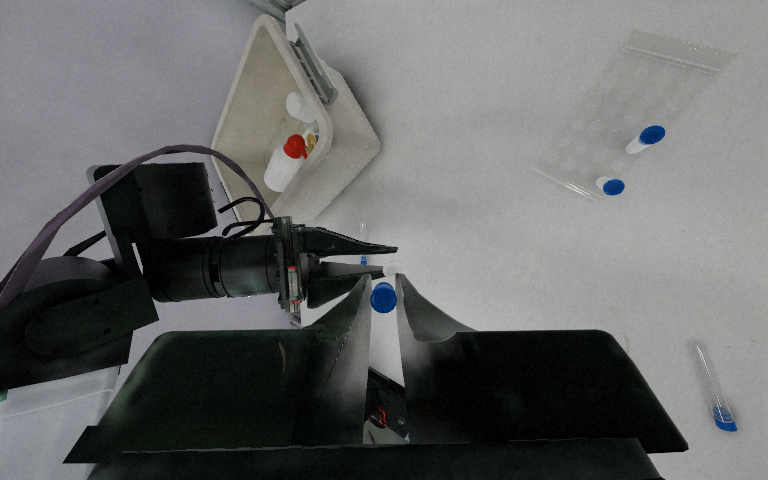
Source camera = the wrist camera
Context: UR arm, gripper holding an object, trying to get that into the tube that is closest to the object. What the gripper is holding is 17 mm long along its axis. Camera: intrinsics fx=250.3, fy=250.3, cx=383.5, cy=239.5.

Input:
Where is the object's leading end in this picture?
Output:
(383, 291)
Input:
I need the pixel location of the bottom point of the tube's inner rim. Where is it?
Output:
(391, 278)
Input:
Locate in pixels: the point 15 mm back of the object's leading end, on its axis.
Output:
(383, 299)
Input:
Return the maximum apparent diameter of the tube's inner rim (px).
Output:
17 px
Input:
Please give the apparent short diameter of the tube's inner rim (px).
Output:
16 px
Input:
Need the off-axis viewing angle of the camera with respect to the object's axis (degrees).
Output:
15°
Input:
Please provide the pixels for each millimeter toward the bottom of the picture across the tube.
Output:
1.5
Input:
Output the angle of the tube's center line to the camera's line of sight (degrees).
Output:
10°
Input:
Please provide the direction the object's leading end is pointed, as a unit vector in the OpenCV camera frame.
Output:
[0.01, -0.07, 1.00]
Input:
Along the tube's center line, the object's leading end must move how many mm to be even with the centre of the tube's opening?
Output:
Hard to tell when looking along the axis: about 20 to 38 mm. A look from the side would settle it.
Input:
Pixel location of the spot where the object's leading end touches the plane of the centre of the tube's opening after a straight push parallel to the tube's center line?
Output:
(384, 278)
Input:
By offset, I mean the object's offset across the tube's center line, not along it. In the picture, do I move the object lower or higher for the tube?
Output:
Move it higher in the picture.
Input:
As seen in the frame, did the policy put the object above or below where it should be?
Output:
Below
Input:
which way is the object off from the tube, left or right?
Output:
left
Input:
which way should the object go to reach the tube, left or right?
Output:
right
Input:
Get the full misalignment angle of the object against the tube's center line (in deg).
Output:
0°
